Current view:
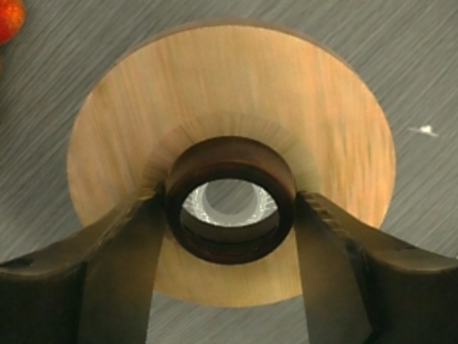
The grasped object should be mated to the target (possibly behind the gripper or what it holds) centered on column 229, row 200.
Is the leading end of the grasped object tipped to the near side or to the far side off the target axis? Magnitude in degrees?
15 degrees to the near side
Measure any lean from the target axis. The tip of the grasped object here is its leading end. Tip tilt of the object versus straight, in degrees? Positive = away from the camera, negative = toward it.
-15°
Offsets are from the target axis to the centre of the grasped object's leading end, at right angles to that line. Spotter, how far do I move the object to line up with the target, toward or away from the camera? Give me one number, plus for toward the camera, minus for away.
-19 mm
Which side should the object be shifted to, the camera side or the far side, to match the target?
The far side, 19 mm.
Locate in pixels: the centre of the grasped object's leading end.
(230, 177)
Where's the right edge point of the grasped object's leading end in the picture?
(383, 179)
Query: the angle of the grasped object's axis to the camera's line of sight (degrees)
32
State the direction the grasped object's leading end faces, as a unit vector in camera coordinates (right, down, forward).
[0.05, -0.44, 0.90]
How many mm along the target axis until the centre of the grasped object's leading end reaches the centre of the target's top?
25 mm
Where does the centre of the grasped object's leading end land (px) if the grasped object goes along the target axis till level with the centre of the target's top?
(231, 160)
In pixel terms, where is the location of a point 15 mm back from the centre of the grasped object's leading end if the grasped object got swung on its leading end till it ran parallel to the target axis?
(230, 189)
